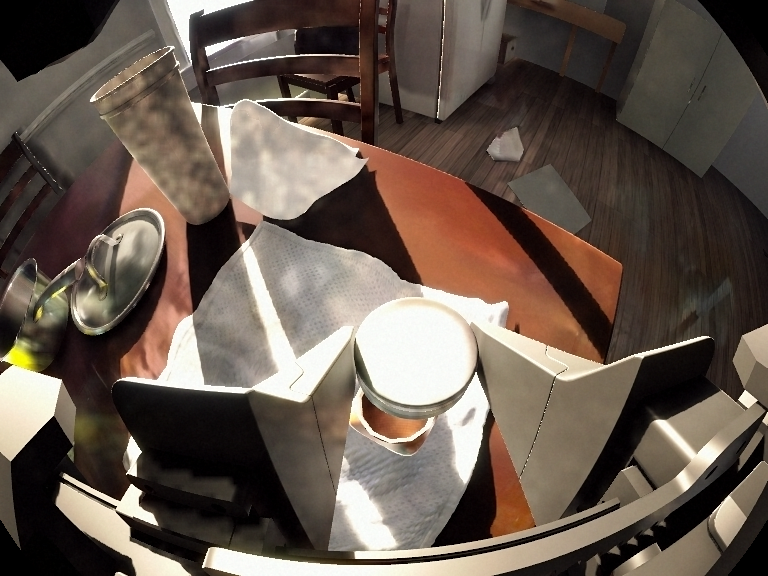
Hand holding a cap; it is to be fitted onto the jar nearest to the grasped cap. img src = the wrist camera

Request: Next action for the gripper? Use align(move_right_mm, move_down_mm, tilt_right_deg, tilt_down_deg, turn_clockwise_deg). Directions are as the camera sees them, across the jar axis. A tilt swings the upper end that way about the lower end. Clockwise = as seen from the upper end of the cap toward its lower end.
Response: align(-6.3, 10.9, -2, 11, 0)

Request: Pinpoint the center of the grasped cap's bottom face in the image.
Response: (414, 363)

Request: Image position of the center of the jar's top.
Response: (397, 402)

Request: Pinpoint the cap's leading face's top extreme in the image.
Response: (411, 315)

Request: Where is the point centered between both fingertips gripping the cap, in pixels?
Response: (407, 338)

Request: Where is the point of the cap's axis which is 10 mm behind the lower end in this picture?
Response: (416, 350)

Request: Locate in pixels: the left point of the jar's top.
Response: (355, 402)

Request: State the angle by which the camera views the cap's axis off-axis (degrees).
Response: 25.3

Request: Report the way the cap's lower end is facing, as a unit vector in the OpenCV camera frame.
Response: [0.01, 0.63, 0.78]

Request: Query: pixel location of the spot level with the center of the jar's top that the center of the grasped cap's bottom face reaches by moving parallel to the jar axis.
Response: (411, 377)

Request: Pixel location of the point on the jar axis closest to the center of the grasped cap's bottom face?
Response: (397, 393)

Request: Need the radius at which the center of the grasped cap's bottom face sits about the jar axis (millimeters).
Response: 12.6
